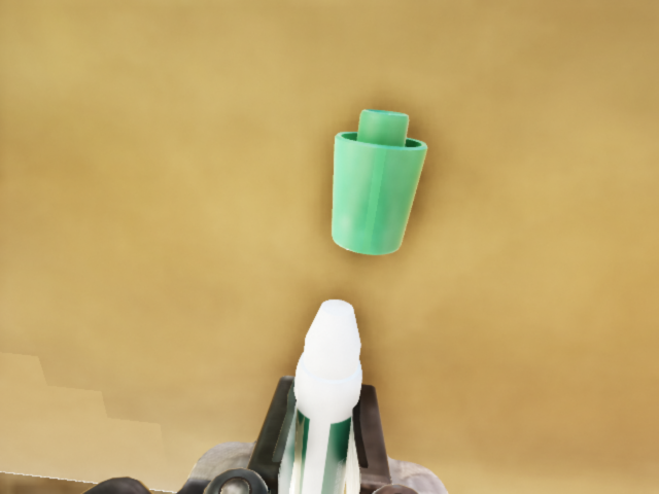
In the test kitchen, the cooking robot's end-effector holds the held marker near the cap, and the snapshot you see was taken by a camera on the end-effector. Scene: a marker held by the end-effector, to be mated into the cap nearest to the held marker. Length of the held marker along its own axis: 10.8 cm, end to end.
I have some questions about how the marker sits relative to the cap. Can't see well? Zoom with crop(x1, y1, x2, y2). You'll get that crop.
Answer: crop(230, 180, 520, 470)
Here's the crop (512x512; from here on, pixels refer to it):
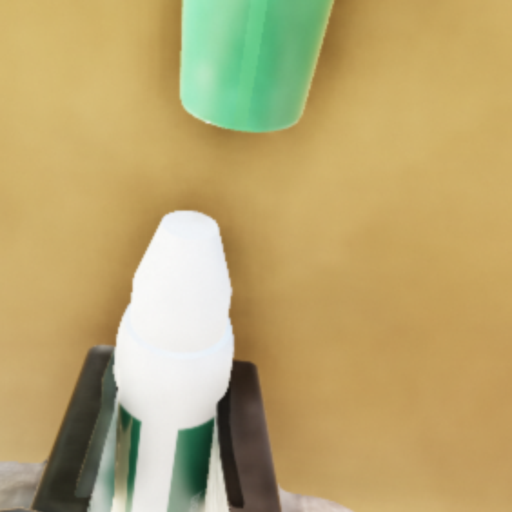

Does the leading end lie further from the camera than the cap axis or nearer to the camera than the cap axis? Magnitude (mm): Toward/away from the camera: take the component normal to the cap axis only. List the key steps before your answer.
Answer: Leading end at [190, 224], cap at [240, 105]
Gap along the axis ≈ 18.0 mm
Pushed straight in, it lands at [204, 108]
Its miss has a component of 7.5 px nearer to the camera
Scale that way ≈ 2.97 px/mm
Offset = 7.5 / 2.97 = 2.5 mm
Final answer: 2.5 mm nearer

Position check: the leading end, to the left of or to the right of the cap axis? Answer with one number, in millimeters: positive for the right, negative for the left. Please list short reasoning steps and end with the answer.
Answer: Leading end at [190, 224], cap at [240, 105]
Gap along the axis ≈ 18.0 mm
Pushed straight in, it lands at [204, 108]
Its miss has a component of 35.3 px to the left
Scale that way ≈ 7.66 px/mm
Offset = 35.3 / 7.66 = 4.6 mm
Final answer: -4.6

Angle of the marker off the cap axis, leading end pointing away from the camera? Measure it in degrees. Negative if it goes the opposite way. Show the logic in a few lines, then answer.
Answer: Leading end at [190, 224]
50 mm back along its center line: [157, 484]
If it were straight, that would be at [159, 466]
The difference has a component of 18.5 px nearer to the camera
At about 5.39 px/mm, that's 18.5 / 5.39 = 3.4 mm
Its back end leans asin(3.4 / 50) = 4° that way, so its leading end points further from the camera
Final answer: 4
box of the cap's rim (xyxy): [186, 84, 296, 129]
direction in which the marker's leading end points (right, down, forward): [0.10, -0.93, -0.35]
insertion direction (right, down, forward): [0.10, -0.91, -0.41]
